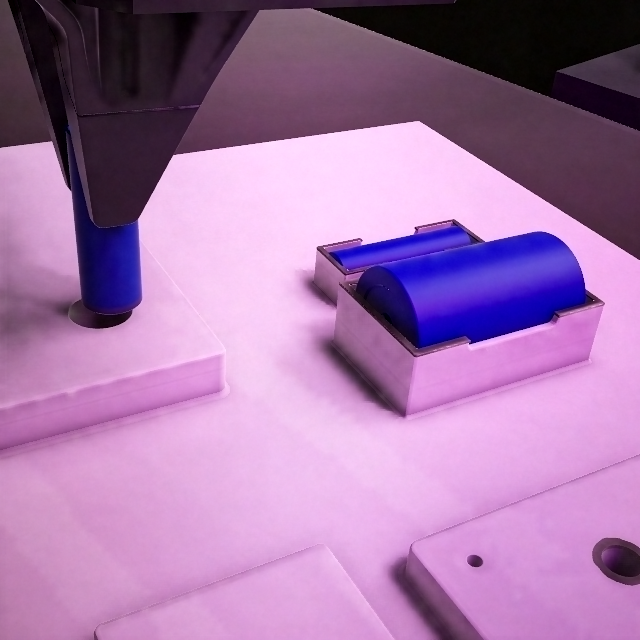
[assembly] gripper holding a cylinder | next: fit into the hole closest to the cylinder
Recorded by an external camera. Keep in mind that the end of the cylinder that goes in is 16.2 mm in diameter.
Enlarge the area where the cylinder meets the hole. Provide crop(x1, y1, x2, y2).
crop(30, 190, 190, 350)
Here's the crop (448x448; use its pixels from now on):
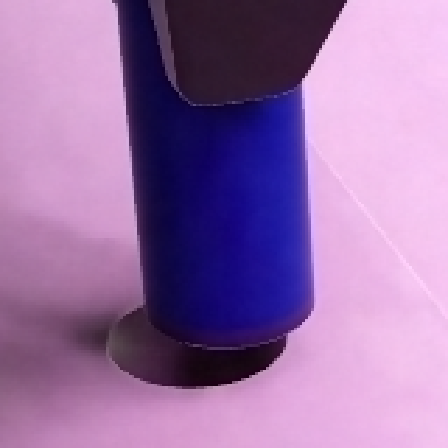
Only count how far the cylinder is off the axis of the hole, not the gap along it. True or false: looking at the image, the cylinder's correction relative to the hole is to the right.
False
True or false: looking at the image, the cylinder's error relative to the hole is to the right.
True
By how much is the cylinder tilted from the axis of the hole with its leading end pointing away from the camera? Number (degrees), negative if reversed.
0
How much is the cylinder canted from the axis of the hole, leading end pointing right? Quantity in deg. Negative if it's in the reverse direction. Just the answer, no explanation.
0
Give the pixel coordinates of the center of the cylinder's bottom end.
[230, 306]
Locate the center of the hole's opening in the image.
[197, 338]
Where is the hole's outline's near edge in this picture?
[199, 386]
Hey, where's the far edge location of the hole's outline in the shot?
[195, 292]
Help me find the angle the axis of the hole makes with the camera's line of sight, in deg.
57
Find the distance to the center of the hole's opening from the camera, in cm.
25.8 cm
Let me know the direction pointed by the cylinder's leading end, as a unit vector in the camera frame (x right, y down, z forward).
[-0.07, 0.83, 0.55]
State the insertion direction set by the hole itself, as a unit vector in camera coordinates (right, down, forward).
[-0.08, 0.83, 0.55]
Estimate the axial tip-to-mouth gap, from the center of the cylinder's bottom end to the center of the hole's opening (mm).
4.0
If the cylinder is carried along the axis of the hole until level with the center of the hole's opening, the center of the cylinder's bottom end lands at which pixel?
[232, 341]
